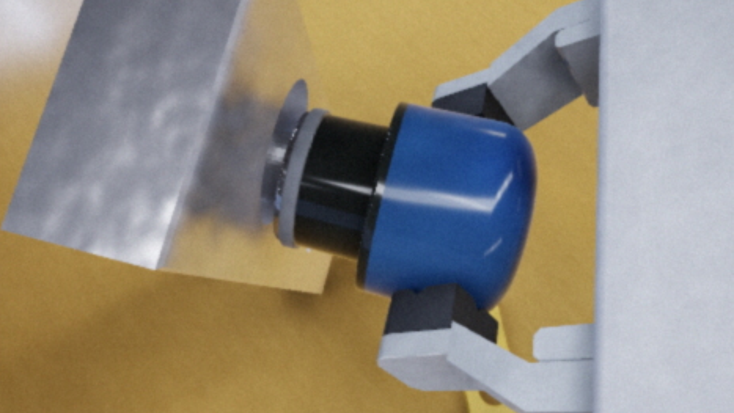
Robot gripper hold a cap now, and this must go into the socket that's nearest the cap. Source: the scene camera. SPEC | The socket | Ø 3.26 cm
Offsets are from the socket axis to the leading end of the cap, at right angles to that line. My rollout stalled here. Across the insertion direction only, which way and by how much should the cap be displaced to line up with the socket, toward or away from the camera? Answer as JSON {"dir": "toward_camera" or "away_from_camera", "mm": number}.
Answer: {"dir": "toward_camera", "mm": 3.3}
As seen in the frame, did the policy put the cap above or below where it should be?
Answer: Below
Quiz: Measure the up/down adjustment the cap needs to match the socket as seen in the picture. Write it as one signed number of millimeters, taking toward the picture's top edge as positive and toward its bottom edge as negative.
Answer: +4.5 mm
